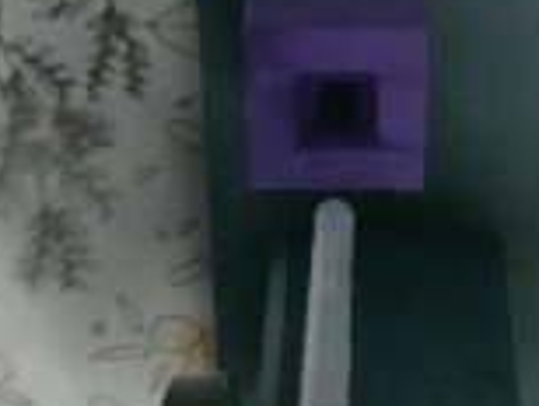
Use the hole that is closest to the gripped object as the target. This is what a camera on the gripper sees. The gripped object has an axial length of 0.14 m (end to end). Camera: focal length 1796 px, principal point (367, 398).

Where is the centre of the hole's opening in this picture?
(336, 111)
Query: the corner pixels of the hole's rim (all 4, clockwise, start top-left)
(296, 75), (375, 75), (374, 146), (298, 145)
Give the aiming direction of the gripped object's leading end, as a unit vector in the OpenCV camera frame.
[0.00, -0.42, 0.91]
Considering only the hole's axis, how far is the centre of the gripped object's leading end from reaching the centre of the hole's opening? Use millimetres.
14 mm
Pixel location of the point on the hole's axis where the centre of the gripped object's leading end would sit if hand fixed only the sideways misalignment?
(334, 159)
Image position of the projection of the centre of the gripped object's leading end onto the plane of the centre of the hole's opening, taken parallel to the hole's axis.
(336, 163)
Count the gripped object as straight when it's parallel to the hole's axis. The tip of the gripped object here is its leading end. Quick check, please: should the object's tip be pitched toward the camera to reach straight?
Yes
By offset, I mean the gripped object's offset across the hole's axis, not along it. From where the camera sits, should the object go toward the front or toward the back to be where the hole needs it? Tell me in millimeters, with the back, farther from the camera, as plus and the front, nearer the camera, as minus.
-9 mm
